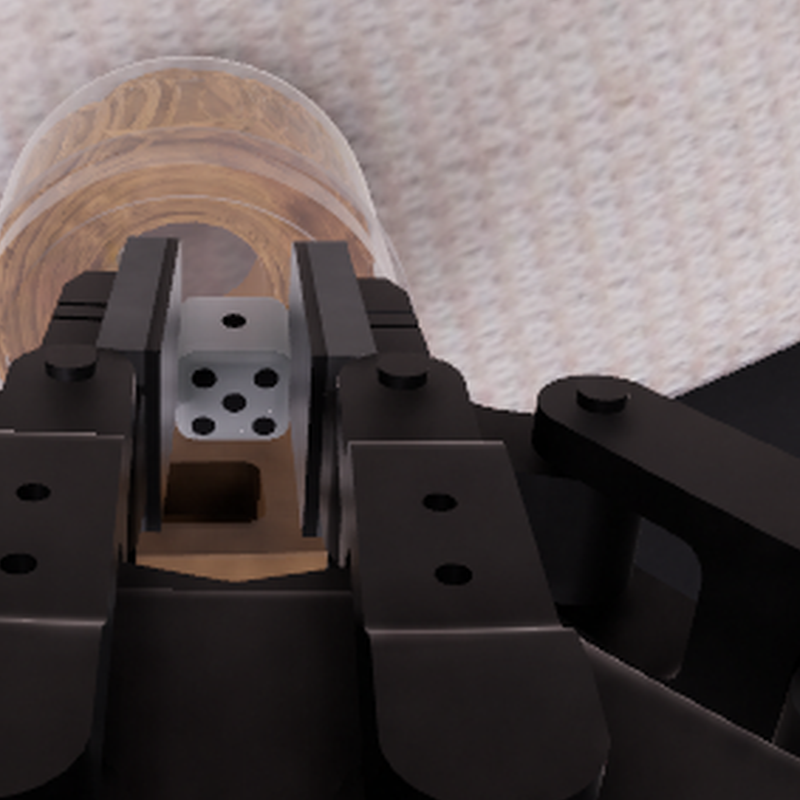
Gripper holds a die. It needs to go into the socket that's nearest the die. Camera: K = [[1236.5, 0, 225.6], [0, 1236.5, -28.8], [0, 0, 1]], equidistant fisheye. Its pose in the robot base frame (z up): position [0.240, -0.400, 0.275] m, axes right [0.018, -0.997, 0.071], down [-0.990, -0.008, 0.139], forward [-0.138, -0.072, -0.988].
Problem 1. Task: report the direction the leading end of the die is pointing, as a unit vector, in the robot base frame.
[-0.98, -0.01, -0.18]

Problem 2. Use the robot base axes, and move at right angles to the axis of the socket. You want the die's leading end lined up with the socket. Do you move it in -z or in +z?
+z

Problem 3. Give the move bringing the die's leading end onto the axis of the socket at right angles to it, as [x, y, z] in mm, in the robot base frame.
[0.0, 3.8, 4.1]

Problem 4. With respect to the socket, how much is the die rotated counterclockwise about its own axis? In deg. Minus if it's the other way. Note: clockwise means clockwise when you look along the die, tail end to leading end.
-2.2

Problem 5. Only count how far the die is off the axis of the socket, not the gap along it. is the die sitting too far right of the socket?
yes

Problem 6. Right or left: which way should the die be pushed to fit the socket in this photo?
It should be pushed to the left.

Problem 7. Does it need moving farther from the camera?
No.

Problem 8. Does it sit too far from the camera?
Yes.

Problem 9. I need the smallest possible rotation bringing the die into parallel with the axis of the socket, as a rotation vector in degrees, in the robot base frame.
[0, 10, -1]

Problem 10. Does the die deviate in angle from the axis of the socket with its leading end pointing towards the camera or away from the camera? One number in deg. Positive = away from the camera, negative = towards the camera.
10.2

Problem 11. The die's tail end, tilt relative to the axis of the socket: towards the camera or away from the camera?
Towards

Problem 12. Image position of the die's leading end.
(231, 412)

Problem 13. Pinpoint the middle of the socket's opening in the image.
(204, 491)

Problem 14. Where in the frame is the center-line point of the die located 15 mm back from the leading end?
(234, 322)

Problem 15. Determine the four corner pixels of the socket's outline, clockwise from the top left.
(145, 462), (258, 460), (269, 521), (145, 523)

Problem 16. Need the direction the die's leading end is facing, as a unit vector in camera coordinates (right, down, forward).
[-0.02, 0.95, 0.31]

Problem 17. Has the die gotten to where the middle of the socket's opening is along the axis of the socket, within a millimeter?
No

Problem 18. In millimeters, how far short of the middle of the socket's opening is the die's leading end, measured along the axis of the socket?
10 mm

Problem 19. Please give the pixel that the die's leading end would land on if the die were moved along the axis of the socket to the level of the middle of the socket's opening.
(230, 475)

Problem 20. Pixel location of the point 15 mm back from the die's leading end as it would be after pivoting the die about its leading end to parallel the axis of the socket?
(233, 312)

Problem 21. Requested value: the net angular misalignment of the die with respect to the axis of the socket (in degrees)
10.2 degrees
